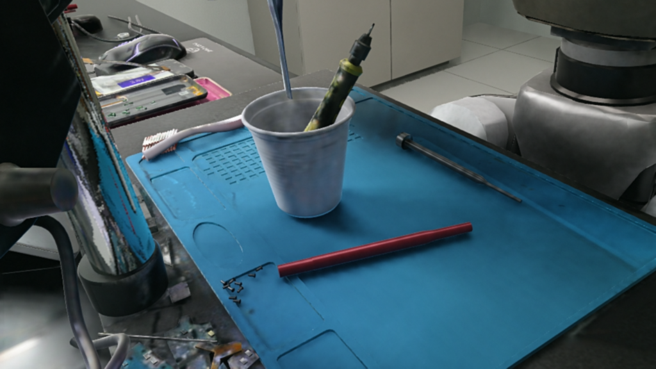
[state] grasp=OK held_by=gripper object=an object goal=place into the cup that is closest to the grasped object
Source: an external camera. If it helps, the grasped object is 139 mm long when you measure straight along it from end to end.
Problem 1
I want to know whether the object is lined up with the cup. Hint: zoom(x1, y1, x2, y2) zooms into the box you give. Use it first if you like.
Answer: zoom(200, 0, 430, 230)
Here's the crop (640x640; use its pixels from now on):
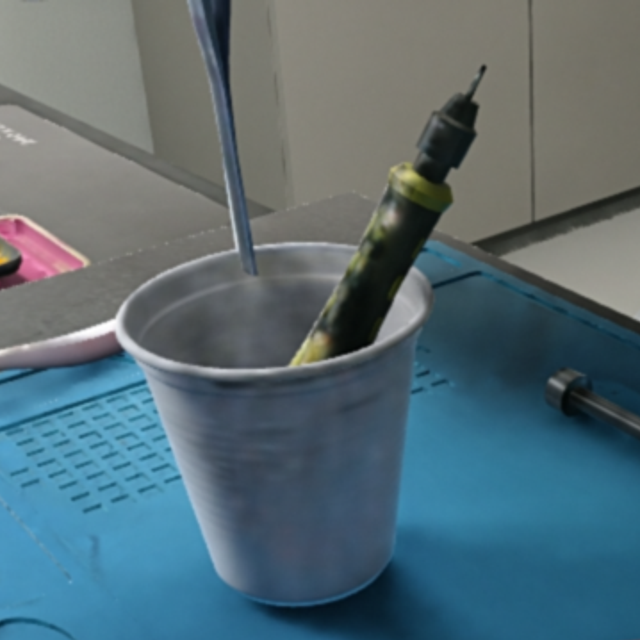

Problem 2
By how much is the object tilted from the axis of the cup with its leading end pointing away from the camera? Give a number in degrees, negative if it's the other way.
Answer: -4

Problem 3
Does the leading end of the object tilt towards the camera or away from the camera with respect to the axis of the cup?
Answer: Towards

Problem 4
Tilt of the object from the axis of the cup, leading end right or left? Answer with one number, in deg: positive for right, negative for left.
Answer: 2

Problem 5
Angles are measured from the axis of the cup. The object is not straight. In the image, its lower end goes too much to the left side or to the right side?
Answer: right

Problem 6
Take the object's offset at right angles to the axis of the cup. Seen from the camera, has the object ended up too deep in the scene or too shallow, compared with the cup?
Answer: Too shallow

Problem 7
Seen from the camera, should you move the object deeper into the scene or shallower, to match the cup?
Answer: Deeper

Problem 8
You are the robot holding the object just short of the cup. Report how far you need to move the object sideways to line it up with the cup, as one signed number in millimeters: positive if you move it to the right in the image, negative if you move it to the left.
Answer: +5 mm

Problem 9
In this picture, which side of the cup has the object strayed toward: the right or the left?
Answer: It has strayed toward the left.

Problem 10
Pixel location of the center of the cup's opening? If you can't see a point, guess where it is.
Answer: (274, 301)

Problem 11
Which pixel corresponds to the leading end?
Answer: (248, 271)

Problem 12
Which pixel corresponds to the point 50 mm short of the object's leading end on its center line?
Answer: (210, 21)

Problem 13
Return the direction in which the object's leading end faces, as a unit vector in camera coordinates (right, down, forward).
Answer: [0.11, 0.88, 0.47]

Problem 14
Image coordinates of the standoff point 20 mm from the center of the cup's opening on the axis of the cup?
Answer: (264, 213)

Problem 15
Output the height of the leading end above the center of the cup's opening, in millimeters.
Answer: 12 mm

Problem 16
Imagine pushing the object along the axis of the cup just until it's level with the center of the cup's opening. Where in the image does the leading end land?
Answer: (254, 325)
